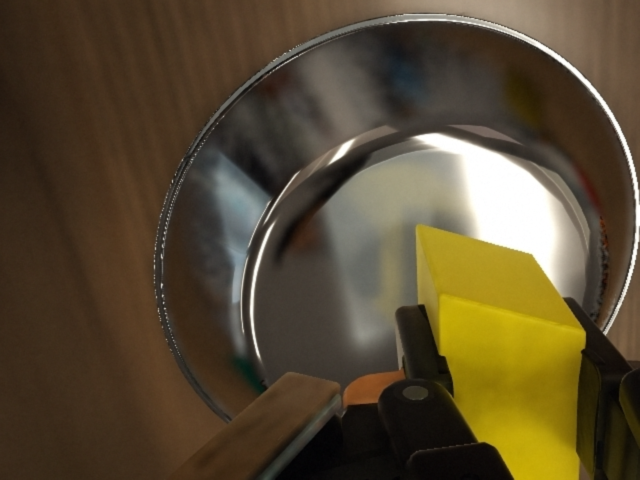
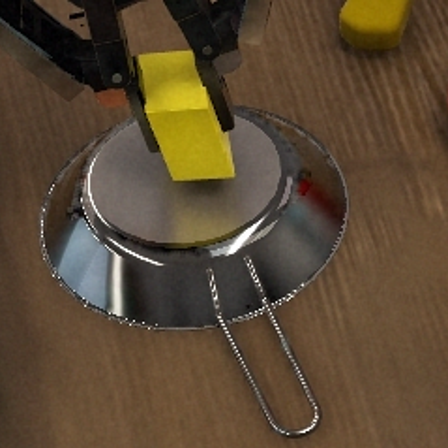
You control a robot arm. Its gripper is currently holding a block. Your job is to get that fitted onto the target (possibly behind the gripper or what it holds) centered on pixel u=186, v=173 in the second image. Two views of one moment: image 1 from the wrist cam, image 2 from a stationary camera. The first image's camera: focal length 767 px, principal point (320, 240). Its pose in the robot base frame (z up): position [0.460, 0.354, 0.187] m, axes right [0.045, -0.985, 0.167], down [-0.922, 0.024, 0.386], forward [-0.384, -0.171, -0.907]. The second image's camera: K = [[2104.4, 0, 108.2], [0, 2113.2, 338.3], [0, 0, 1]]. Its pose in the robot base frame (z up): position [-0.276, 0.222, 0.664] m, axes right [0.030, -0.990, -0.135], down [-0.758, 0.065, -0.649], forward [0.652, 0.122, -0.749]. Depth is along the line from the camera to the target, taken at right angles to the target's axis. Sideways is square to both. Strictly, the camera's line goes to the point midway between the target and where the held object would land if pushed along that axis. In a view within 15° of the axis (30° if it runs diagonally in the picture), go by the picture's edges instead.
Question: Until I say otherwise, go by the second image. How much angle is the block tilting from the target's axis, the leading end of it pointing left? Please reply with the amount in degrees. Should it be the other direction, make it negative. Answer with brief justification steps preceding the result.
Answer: Leading end at (199, 150)
30 mm back along its center line: (179, 98)
If it were straight, that would be at (192, 98)
The difference has a component of 12.8 px left
At about 2.39 px/mm, that's 12.8 / 2.39 = 5.4 mm
Its tail end leans asin(5.4 / 30) = 10° that way, so its leading end points right
Answer: -10
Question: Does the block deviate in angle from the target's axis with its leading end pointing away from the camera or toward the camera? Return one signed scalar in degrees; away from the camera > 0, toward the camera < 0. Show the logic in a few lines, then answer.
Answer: If it were straight, the block would be seen about 46° from end-on
It's seen about 51° from end-on
Its tail end leans 51 - 46 = 5° away from the camera, so its leading end points toward the camera
Answer: -5
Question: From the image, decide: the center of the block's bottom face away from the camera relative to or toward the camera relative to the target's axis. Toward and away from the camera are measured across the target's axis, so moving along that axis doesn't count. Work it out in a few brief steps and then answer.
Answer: The second image: leading end at (199, 150), target at (186, 173)
The first image: leading end at (474, 315), target at (433, 308)
Let g be the gap along the axis, d the offset away from the second image's camera, and s the offset to the right in the second image
s ≈ 7.0 mm
In the second image it looks 9.0 mm out along the axis: 0.71 g + 0.7 d = 9.0
In the first image it looks 6.6 mm out along the axis: 0.55 g - 0.74 d + 0.4 s = 6.6
Solving: g = 10.2 mm, d = 2.5 mm
Answer: Away
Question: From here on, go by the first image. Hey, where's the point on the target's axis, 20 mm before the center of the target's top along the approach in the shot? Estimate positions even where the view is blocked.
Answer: (459, 349)
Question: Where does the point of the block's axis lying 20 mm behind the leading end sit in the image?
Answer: (490, 356)
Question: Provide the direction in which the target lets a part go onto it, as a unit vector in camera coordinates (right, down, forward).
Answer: [-0.17, -0.39, 0.91]
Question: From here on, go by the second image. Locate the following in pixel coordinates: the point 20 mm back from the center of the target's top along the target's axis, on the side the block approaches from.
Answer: (181, 140)
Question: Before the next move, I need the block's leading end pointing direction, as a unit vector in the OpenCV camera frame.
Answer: [0.31, 0.66, 0.68]
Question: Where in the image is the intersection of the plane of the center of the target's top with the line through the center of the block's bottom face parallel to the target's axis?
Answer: (202, 167)
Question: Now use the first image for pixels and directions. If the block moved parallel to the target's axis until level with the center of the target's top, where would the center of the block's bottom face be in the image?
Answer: (460, 296)
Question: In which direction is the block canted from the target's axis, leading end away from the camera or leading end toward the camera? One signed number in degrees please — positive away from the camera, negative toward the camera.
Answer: +9
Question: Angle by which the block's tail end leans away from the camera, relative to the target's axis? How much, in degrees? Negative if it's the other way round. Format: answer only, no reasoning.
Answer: -9
